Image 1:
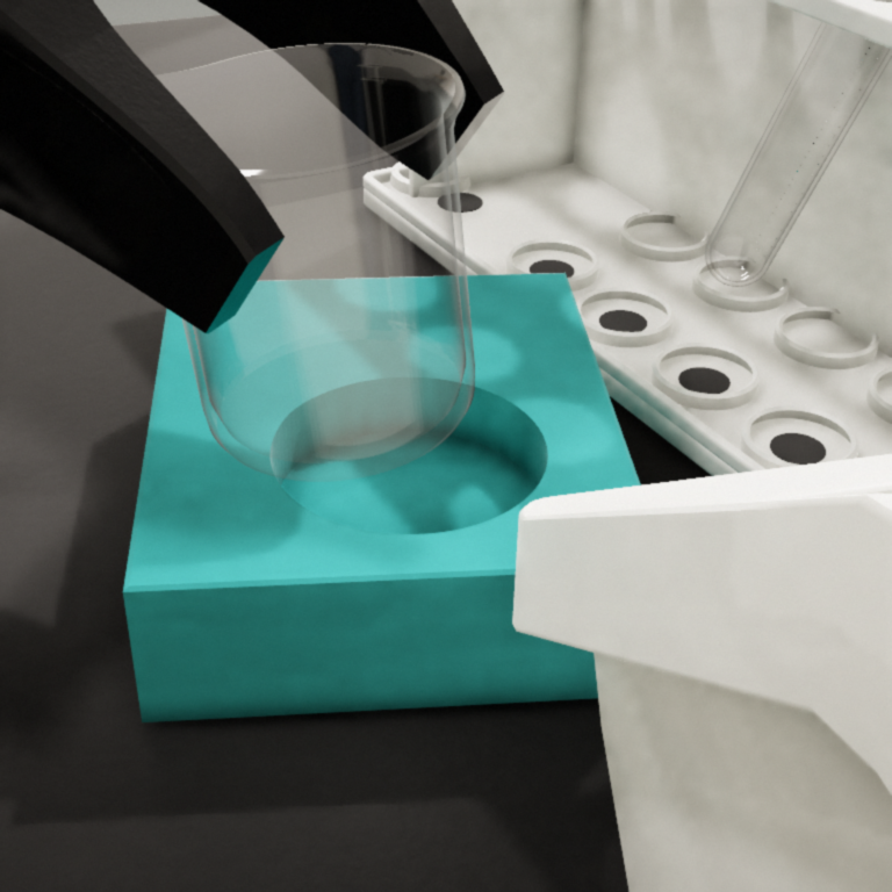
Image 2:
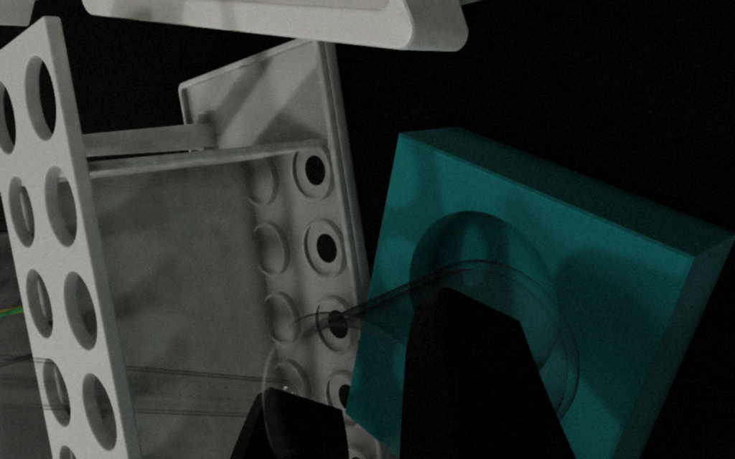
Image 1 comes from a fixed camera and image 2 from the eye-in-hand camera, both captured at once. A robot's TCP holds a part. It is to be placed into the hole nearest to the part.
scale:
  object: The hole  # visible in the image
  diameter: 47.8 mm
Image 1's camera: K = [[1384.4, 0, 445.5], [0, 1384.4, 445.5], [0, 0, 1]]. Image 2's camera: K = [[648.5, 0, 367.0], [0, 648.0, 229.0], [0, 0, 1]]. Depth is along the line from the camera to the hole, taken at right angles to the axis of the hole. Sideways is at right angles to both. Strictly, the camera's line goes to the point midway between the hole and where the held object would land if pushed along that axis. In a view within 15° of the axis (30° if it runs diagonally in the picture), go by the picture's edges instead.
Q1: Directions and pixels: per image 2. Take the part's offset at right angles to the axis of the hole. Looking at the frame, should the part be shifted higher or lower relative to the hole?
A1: Higher
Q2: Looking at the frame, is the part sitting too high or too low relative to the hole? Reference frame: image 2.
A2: Too low
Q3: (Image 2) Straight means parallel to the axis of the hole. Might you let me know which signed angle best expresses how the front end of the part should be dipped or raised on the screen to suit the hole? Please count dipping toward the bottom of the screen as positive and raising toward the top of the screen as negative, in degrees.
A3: +4°
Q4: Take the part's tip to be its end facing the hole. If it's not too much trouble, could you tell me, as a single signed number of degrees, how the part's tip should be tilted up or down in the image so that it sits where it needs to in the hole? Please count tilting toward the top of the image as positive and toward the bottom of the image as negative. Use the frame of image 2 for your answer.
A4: -4°
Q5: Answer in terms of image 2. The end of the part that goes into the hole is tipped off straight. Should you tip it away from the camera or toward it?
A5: toward
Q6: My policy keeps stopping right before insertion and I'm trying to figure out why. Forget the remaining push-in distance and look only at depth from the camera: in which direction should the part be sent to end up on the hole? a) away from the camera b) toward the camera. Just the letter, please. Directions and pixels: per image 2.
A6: a
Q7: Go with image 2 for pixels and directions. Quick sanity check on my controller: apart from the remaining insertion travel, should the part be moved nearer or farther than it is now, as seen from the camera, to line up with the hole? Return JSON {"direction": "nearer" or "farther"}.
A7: {"direction": "farther"}
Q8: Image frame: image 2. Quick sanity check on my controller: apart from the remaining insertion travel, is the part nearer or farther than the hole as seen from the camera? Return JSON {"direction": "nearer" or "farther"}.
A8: {"direction": "nearer"}
